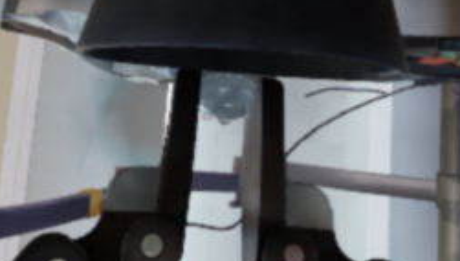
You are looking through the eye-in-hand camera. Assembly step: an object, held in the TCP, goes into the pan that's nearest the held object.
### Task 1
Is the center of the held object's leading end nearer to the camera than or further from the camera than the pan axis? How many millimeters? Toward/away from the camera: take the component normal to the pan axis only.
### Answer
Can't tell exactly from this view: somewhere between 20 mm nearer and 10 mm further. A closer look or another angle would help.
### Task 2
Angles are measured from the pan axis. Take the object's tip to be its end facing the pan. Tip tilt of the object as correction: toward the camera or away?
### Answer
As correction, the tip should be tilted 25.6° toward the camera.
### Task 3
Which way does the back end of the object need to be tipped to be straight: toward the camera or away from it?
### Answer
The back end needs to be tipped away from the camera.
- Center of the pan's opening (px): (240, 62)
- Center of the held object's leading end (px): (226, 85)
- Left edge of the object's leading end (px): (194, 84)
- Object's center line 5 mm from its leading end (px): (225, 102)
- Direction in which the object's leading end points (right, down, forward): [0.05, -0.83, 0.55]
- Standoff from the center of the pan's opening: 7 mm
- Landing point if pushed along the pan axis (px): (227, 61)
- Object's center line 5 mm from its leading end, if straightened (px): (224, 103)
